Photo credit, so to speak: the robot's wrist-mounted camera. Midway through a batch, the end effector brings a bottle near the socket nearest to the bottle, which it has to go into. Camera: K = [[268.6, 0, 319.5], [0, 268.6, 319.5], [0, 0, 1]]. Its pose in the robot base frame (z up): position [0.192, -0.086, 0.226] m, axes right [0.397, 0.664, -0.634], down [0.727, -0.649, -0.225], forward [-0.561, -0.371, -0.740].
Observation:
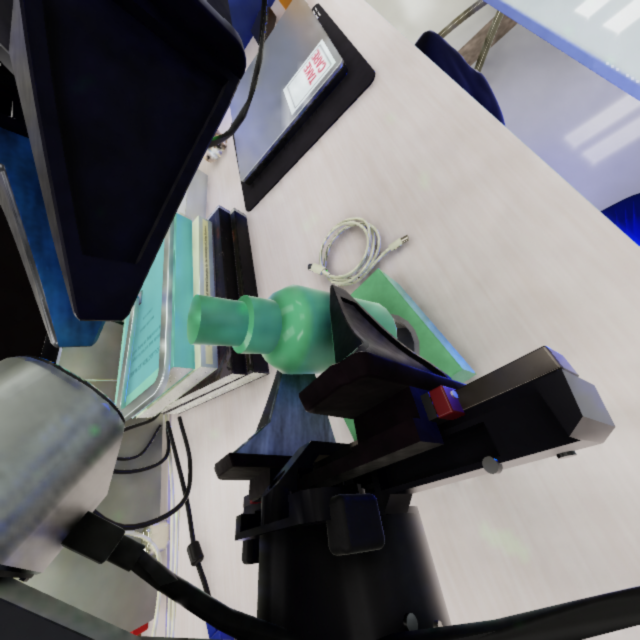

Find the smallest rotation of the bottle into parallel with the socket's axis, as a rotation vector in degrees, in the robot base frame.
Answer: [-12, 2, 0]
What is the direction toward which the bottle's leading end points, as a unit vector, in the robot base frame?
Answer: [0.03, 0.21, -0.98]
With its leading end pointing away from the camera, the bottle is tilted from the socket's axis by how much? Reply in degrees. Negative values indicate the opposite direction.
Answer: -8.7
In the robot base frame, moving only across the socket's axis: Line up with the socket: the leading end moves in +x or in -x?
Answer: +x
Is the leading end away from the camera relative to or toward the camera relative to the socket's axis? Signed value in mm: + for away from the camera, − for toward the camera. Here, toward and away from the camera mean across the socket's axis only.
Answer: -1
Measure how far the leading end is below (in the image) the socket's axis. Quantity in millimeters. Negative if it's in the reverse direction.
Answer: -5
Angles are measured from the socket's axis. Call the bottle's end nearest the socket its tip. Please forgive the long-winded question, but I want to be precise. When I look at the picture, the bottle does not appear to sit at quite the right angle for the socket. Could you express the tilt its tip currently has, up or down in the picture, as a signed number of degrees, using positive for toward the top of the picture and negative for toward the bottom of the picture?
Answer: +8.9°
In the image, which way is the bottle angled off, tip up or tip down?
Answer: Tip up
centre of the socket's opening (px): (382,349)
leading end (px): (369,336)
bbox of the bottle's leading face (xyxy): [345, 303, 398, 371]
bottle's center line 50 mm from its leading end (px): (310,331)
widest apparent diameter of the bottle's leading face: 68 px
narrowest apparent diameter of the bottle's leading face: 53 px
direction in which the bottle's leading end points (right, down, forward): [0.77, 0.11, 0.62]
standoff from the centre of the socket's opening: 25 mm
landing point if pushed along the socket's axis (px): (385,342)
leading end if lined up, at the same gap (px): (365,344)
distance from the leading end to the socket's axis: 5 mm
